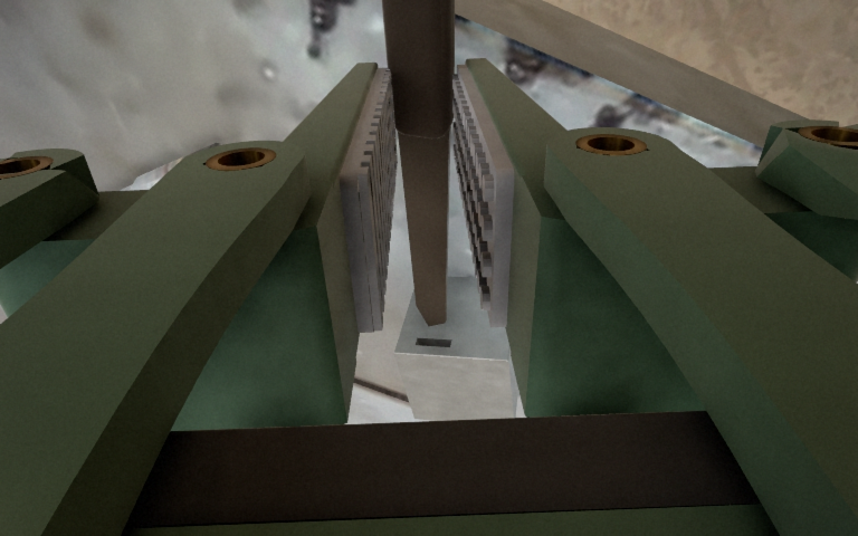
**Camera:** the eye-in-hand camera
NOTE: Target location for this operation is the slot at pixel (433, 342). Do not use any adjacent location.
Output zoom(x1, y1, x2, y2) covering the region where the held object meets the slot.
zoom(360, 250, 490, 380)
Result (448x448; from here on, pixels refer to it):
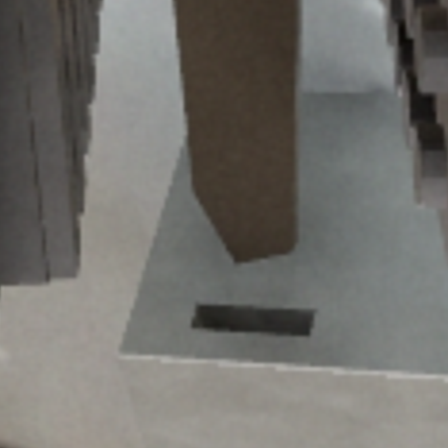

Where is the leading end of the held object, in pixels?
(245, 260)

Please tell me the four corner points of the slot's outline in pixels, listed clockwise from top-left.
(196, 303), (316, 310), (310, 336), (189, 329)

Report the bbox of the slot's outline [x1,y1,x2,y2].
[189, 303, 316, 336]

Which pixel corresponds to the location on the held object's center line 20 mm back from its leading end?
(240, 126)

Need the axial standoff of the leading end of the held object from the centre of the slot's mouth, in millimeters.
2.7 mm

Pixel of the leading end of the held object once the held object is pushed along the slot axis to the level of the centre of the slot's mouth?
(249, 277)

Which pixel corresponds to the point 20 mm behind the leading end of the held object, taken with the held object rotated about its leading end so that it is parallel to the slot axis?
(213, 117)

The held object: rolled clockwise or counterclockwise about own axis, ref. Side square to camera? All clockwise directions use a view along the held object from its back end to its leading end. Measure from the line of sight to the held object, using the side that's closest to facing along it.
clockwise

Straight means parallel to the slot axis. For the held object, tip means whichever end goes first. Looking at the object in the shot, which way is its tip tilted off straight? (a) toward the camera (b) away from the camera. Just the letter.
b

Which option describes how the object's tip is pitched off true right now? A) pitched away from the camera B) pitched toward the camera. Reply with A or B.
A

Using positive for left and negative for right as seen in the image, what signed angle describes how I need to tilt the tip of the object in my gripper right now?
-6°

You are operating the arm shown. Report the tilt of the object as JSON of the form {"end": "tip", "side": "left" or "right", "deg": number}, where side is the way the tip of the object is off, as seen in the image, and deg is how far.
{"end": "tip", "side": "left", "deg": 6}

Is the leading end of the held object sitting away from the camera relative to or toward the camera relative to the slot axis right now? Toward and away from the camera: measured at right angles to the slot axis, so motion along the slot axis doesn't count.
away

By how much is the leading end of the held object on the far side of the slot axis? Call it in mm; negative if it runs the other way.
5.4
